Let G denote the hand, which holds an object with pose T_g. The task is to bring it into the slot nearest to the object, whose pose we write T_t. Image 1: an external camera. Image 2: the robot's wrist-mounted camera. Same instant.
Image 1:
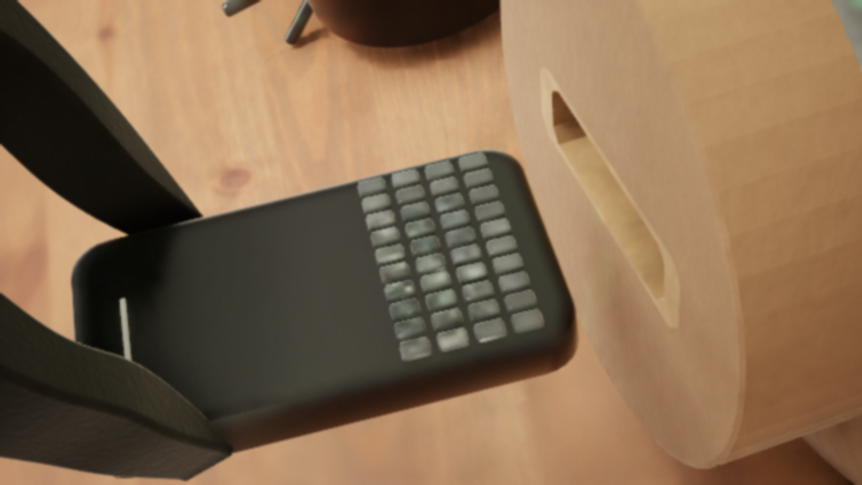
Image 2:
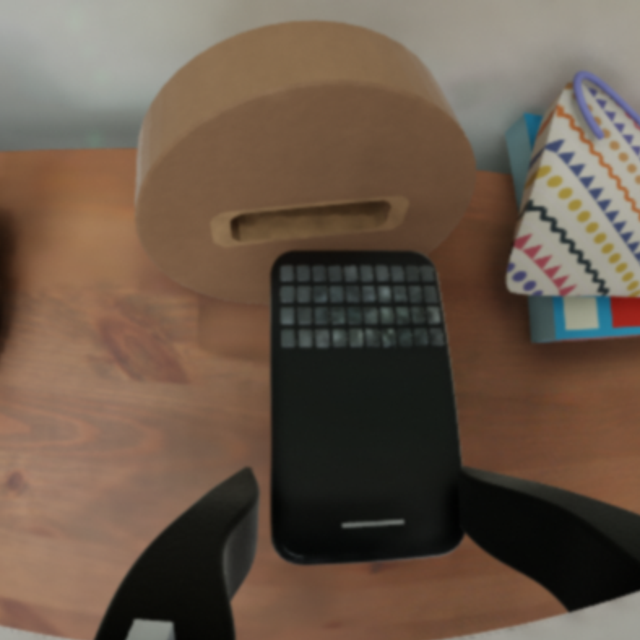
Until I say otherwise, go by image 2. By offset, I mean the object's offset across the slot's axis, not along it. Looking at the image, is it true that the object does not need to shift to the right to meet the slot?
Yes

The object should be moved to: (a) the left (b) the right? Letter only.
a

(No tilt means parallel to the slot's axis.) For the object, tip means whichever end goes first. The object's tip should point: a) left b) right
a
